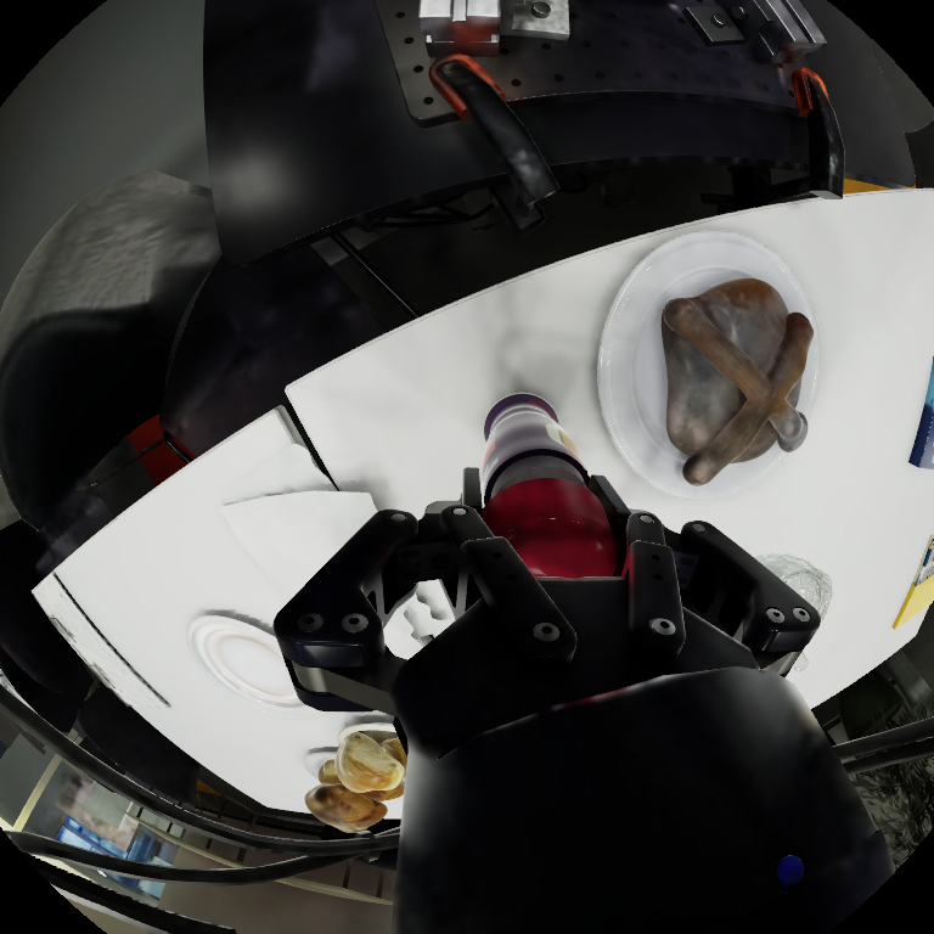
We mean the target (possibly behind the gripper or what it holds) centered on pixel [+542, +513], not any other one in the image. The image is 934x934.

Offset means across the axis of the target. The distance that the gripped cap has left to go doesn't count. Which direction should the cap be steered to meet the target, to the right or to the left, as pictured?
It should be steered to the right.

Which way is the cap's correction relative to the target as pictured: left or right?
Right

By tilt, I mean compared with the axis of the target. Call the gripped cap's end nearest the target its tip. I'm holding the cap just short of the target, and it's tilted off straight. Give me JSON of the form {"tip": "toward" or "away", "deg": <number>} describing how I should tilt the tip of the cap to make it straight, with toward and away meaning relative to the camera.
{"tip": "away", "deg": 8}

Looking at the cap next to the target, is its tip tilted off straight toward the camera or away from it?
Its tip is tilted off toward the camera.
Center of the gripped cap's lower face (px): x=541, y=533
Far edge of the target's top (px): x=551, y=554
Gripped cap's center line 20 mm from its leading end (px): x=547, y=571
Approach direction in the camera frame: [0.04, -0.40, 0.91]
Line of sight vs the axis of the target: 31°
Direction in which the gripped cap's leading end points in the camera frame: [0.02, -0.53, 0.85]
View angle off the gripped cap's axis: 42°
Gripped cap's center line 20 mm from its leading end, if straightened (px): x=547, y=565
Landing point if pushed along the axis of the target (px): x=537, y=514
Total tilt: 8°
